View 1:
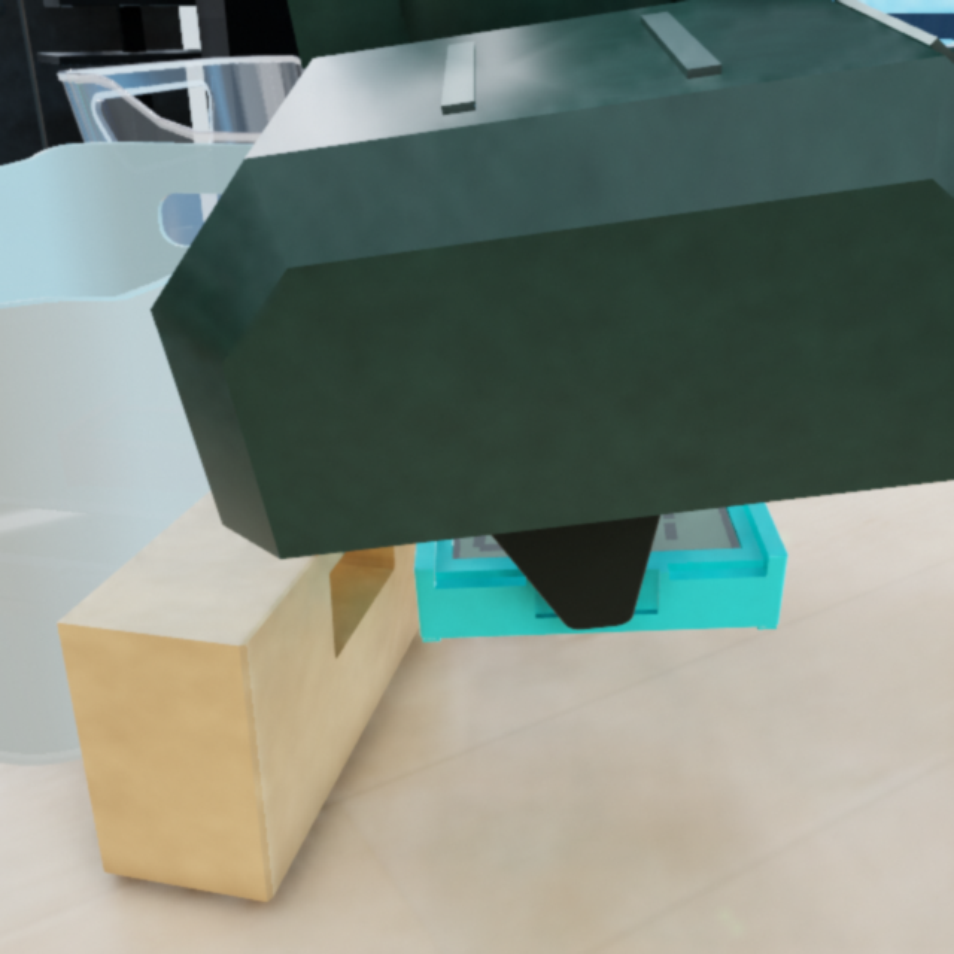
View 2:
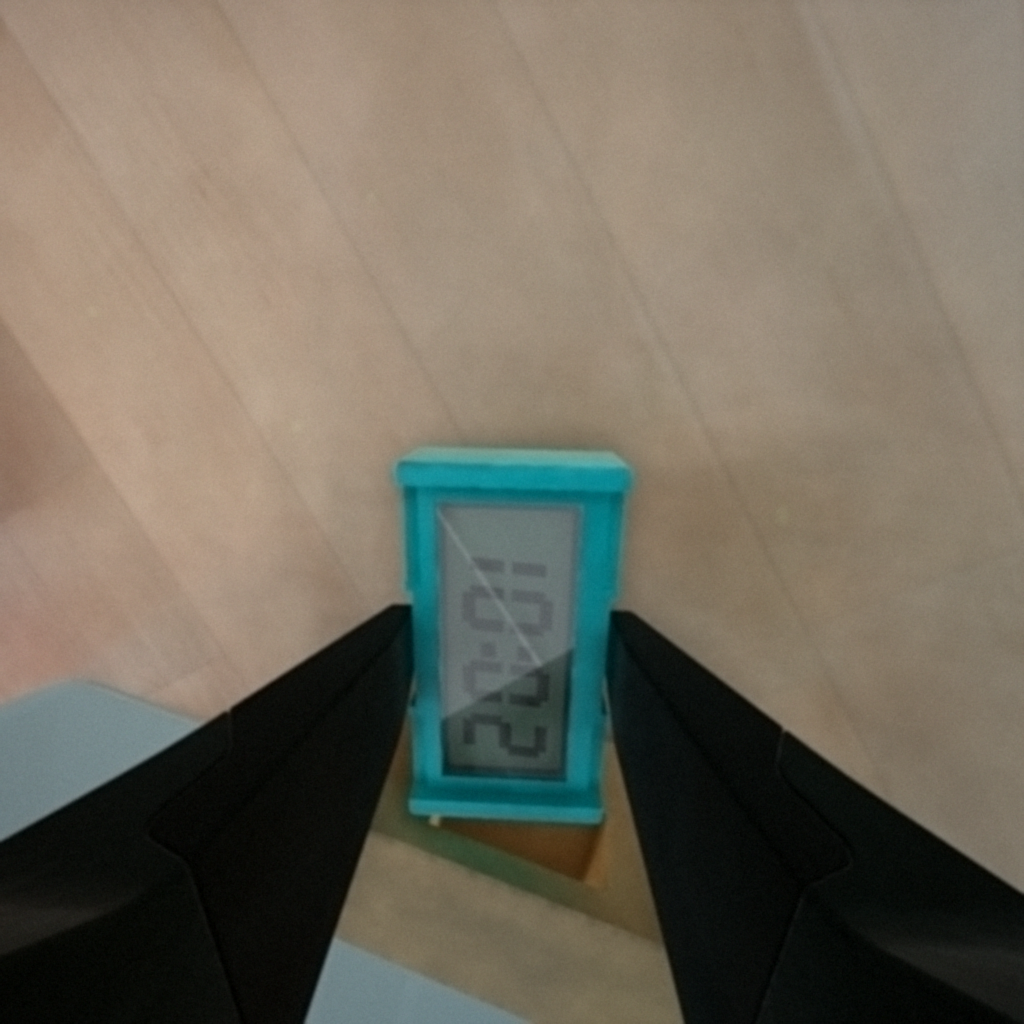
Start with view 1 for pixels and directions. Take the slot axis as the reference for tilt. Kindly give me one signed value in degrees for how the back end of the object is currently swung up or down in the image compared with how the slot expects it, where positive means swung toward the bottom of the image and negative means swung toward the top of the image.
-8.1°
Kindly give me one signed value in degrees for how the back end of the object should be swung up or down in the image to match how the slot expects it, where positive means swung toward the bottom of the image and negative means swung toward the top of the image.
+8.1°
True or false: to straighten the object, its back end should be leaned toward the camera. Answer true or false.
true
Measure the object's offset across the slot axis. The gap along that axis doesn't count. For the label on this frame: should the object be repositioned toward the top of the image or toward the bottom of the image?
Bottom
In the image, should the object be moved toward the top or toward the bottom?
Bottom
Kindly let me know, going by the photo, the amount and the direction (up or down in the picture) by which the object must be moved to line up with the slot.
Down, 5 mm
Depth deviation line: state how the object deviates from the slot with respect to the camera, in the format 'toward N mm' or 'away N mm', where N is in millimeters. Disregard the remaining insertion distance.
away 3 mm
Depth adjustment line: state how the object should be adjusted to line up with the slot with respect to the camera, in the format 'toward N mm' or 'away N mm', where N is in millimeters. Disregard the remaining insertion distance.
toward 3 mm
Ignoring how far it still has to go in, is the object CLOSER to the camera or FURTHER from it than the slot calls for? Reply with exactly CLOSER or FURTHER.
FURTHER
